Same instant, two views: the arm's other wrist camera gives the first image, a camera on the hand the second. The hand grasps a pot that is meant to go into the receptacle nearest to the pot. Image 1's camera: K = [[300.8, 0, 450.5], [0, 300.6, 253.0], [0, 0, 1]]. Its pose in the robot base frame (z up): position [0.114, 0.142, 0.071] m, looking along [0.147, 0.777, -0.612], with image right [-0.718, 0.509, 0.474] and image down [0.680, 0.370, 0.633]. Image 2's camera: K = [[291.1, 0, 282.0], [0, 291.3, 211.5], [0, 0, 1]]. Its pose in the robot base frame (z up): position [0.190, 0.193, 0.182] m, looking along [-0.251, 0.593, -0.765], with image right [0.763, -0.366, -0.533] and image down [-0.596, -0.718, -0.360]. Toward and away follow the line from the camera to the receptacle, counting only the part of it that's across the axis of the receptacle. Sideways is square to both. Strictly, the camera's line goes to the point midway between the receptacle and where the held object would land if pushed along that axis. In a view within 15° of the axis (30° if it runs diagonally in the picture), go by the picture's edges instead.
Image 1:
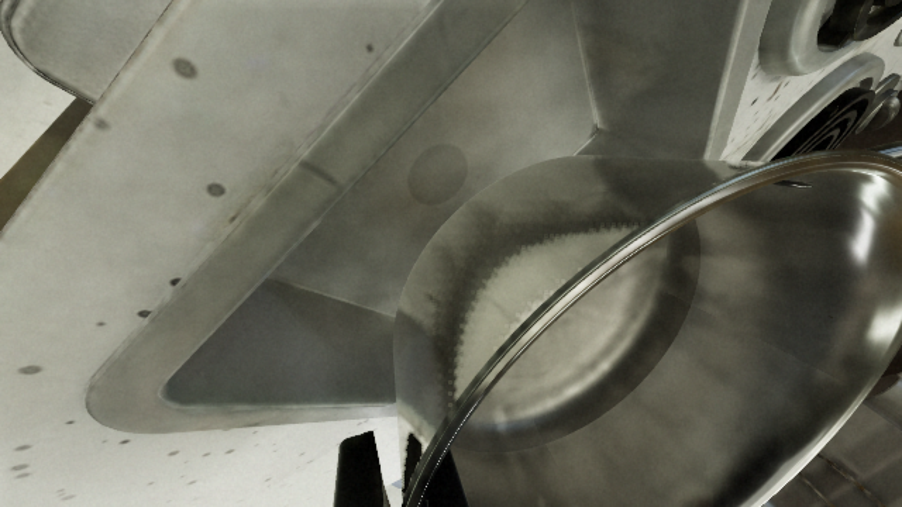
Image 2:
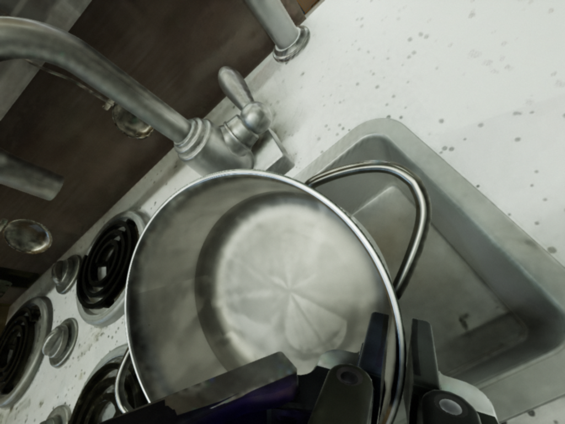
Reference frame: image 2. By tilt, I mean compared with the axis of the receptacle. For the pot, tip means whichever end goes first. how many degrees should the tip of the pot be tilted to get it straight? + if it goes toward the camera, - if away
+14°
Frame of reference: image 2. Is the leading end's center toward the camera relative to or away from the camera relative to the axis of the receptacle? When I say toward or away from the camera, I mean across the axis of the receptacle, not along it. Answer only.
Toward
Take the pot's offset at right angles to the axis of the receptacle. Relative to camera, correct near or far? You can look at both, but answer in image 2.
Far
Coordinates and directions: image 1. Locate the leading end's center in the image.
(539, 308)
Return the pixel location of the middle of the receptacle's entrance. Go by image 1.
(514, 253)
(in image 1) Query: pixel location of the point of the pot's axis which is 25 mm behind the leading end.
(581, 350)
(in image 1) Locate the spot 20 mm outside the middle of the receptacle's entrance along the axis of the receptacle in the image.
(544, 284)
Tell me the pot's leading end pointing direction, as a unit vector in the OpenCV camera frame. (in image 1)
[-0.28, -0.39, 0.88]
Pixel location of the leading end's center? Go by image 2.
(290, 290)
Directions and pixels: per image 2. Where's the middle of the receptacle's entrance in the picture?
(301, 302)
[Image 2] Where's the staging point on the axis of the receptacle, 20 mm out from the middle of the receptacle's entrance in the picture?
(285, 298)
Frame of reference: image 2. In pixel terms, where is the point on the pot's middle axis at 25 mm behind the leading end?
(272, 302)
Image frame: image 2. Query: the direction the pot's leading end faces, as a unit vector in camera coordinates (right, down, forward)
[0.40, 0.00, 0.92]
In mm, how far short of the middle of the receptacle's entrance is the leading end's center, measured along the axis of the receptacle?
26 mm
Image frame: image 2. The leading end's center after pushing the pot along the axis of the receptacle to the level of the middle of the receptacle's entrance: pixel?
(310, 296)
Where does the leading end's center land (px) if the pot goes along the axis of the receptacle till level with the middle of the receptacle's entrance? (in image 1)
(501, 265)
